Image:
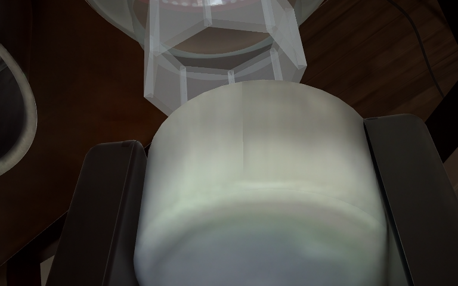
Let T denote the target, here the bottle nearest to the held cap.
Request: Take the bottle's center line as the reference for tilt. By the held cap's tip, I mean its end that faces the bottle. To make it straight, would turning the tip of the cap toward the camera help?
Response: Yes

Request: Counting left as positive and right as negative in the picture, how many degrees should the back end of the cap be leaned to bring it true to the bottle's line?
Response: -4°

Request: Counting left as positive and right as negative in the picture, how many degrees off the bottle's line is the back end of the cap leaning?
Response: 4°
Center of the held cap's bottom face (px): [262, 171]
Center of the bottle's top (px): [223, 81]
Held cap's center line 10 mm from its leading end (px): [264, 232]
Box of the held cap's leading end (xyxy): [147, 78, 378, 242]
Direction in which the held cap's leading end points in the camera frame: [0.01, -0.67, 0.74]
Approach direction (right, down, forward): [-0.08, -0.80, 0.60]
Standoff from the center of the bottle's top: 17 mm
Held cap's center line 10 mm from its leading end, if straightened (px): [272, 240]
